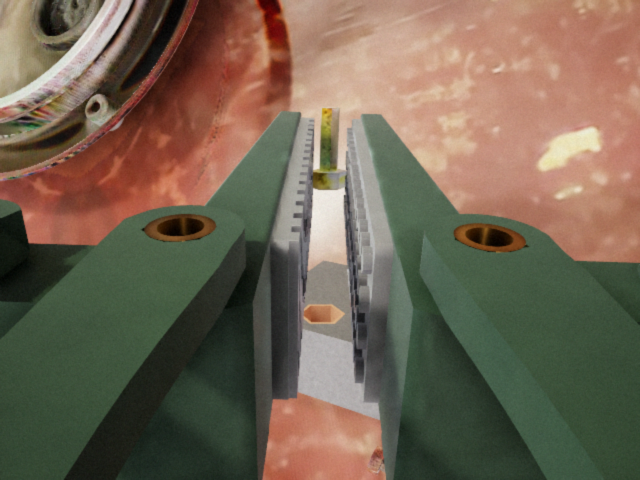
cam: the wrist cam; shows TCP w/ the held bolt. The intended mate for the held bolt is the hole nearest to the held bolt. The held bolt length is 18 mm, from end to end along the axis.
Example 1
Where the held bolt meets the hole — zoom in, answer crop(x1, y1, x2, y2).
crop(160, 90, 500, 430)
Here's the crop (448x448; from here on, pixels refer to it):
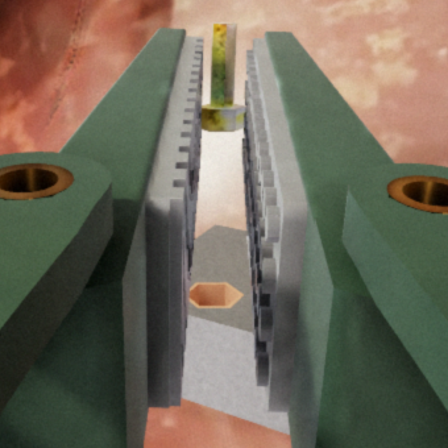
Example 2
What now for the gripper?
Swing the held bolt's back end 5° toward the camera, pivoting on its leading end. Move the held bolt 1.9 mm left and 3.1 mm away from the camera. Then guide it straight in.
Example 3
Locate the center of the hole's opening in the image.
[212, 294]
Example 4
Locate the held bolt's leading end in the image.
[221, 128]
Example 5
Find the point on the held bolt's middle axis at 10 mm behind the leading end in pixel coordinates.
[220, 69]
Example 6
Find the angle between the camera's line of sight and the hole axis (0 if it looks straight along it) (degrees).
61
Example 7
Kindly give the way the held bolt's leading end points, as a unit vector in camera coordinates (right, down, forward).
[0.02, 0.96, 0.27]
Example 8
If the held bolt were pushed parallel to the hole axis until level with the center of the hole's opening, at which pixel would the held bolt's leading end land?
[222, 302]
